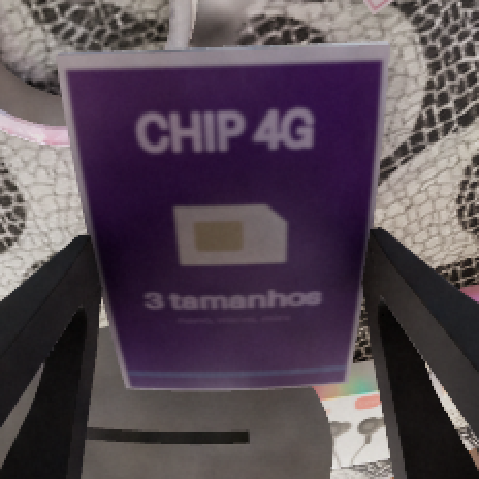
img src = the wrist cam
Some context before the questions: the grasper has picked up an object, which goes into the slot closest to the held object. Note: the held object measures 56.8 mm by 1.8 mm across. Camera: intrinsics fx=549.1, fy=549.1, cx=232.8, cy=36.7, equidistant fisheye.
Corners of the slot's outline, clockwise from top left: (49, 423), (248, 430), (249, 443), (46, 434)
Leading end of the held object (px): (236, 387)

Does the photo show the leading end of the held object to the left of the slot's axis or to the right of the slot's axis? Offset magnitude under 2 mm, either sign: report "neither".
Right
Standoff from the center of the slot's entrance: 26.6 mm

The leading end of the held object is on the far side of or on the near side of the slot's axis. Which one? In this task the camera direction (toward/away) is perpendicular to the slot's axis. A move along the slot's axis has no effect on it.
Near side

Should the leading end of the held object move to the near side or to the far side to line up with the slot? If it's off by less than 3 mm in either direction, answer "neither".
Far side

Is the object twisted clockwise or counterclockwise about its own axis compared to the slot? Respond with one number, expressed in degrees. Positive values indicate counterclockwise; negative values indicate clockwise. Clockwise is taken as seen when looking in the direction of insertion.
0
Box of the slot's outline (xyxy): [46, 423, 249, 443]
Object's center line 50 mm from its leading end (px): (230, 244)
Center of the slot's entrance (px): (145, 436)
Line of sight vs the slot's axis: 35°
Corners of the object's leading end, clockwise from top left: (128, 383), (346, 377), (347, 383), (127, 388)

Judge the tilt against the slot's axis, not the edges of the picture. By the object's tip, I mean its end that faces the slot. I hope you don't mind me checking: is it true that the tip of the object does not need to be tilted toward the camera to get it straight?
No
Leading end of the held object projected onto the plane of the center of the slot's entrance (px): (240, 441)
